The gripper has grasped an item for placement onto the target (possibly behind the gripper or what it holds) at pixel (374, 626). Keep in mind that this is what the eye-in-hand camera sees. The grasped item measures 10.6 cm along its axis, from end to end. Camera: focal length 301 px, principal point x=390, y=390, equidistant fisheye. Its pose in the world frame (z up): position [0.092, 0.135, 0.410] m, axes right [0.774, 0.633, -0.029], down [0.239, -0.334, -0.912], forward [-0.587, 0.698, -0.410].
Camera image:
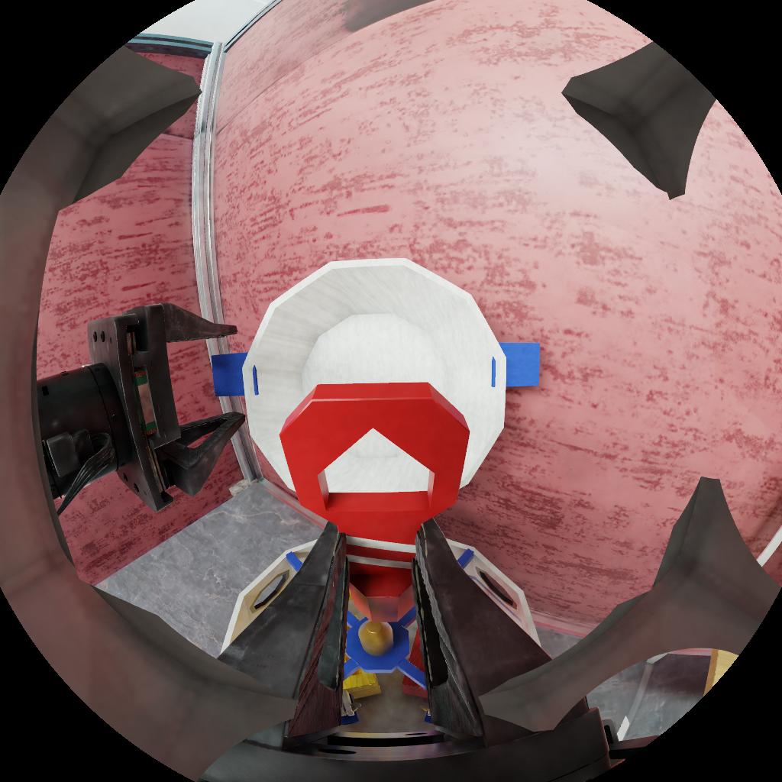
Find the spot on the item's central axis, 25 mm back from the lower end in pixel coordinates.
x=382, y=574

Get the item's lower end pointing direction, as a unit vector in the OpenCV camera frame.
[0.01, 0.87, 0.49]

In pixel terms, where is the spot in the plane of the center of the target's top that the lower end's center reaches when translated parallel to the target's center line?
x=385, y=610

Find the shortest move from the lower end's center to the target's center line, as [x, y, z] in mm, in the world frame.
[1.9, -10.8, 0.0]

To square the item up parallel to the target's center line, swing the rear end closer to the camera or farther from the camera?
Farther

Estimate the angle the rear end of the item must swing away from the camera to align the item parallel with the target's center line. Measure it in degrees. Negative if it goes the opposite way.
+5.2

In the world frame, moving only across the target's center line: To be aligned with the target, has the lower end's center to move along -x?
No

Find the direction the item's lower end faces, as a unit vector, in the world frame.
[-0.07, 0.06, -1.00]

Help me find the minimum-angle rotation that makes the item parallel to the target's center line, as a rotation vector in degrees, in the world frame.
[-3, -4, 0]

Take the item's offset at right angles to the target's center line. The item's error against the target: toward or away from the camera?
Away

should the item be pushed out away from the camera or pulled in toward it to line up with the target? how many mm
pulled in toward the camera, 8.6 mm

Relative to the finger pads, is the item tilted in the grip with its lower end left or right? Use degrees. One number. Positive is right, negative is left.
+0.8

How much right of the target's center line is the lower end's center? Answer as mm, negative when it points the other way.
+6.8

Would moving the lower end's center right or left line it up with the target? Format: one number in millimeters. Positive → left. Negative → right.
+6.8

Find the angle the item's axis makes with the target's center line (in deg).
5.2
